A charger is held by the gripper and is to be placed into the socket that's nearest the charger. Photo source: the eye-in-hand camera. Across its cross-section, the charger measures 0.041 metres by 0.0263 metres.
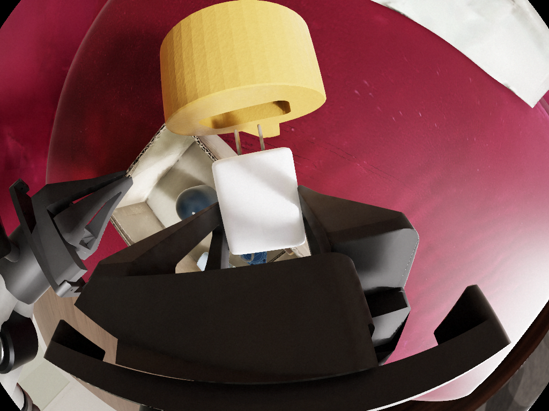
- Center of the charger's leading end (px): (247, 127)
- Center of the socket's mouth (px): (246, 115)
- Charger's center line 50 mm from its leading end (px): (264, 218)
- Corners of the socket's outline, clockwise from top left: (193, 121), (288, 98), (291, 113), (216, 129)
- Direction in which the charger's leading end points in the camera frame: [-0.17, -0.97, -0.16]
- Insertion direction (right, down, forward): [-0.18, -0.97, -0.16]
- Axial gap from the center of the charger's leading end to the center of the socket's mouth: 5.8 mm
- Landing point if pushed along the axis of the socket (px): (245, 117)
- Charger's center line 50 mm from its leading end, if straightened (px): (264, 218)

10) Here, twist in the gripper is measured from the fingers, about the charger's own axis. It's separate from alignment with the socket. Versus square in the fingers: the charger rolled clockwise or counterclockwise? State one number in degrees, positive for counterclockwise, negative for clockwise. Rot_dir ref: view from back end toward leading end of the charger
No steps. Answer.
-0.8

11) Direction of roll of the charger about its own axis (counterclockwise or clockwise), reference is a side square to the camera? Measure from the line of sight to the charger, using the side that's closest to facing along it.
Counterclockwise

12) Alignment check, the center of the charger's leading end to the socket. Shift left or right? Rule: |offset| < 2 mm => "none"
none

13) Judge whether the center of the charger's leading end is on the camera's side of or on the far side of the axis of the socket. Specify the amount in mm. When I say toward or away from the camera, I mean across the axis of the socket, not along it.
Far side, 2.4 mm

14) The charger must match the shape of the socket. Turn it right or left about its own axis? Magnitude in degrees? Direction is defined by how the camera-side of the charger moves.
Left, 3.8°
